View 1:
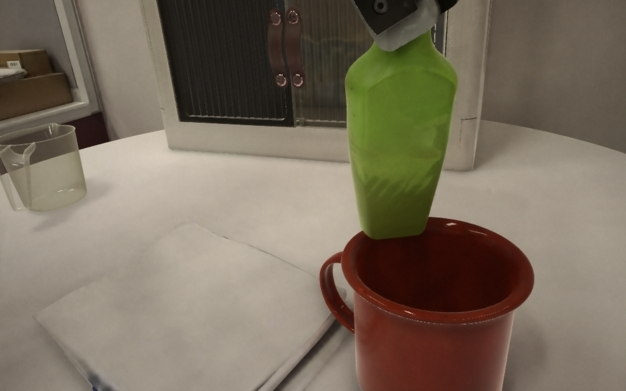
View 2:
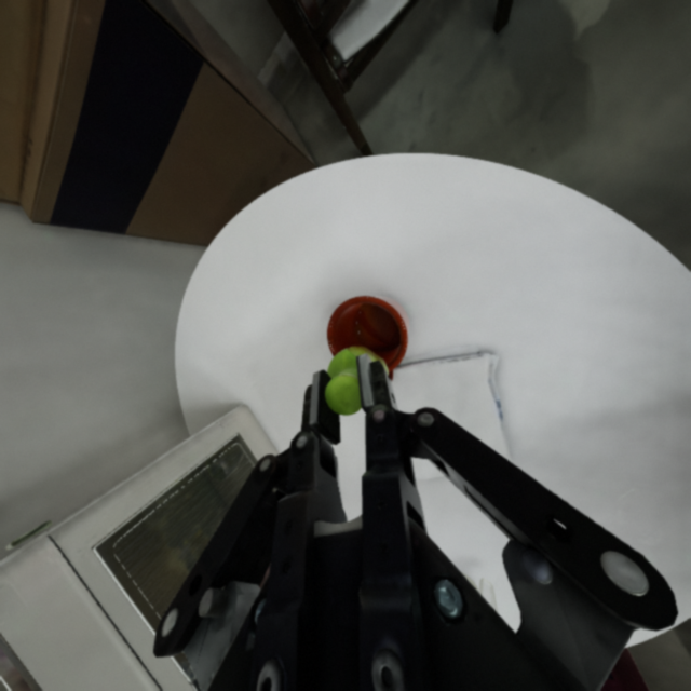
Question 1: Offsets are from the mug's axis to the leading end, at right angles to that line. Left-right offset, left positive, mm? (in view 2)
-9.3 mm
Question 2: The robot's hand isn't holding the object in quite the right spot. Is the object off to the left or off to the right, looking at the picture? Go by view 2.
It's off to the right.
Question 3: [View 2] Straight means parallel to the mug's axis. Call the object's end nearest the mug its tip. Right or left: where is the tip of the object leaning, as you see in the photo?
left
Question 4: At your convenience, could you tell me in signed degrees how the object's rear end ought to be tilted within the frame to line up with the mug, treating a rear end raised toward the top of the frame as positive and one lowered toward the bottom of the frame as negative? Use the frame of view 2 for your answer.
-13°
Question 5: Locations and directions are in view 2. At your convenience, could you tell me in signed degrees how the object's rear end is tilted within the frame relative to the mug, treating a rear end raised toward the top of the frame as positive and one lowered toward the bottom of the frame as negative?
+13°
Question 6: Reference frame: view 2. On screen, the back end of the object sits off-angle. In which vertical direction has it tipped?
Up
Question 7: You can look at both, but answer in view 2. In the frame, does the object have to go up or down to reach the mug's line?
It has to go up in the frame.
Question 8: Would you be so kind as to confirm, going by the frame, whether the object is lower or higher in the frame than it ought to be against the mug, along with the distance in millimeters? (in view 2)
Lower, 19.6 mm
